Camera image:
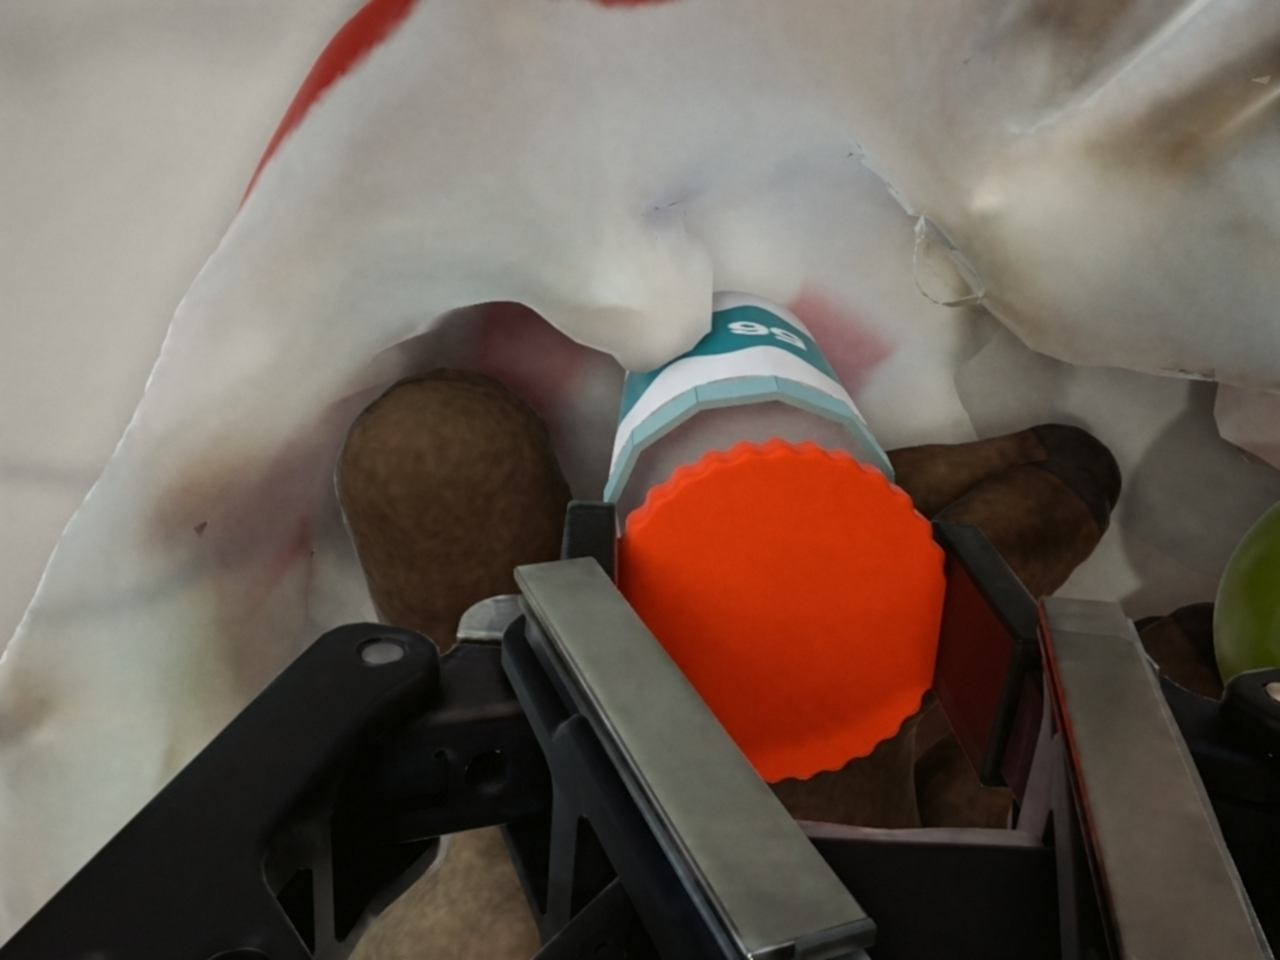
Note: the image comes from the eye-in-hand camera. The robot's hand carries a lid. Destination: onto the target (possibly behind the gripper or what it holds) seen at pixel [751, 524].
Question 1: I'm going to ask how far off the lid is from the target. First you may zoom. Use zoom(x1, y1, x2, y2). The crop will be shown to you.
zoom(490, 310, 1010, 830)
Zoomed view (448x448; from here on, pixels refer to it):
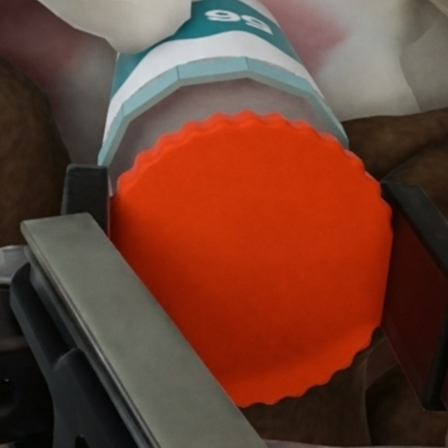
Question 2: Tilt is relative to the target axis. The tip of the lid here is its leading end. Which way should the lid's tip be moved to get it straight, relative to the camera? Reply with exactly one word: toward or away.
toward
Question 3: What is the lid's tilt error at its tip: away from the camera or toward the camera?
The tip is off by 16° away from the camera.
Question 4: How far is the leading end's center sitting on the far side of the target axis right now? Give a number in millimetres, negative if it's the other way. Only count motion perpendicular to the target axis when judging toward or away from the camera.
8.6
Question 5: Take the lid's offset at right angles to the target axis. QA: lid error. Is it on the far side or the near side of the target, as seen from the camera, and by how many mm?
Far side, 8.6 mm
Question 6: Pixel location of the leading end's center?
(241, 253)
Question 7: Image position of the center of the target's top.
(225, 184)
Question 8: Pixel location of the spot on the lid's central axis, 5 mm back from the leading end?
(246, 263)
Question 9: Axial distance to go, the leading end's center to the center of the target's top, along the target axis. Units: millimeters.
9.6 mm
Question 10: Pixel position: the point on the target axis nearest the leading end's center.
(231, 215)
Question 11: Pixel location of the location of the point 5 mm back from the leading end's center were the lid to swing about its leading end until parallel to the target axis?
(245, 271)
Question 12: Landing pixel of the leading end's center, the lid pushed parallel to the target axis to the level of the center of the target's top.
(235, 222)
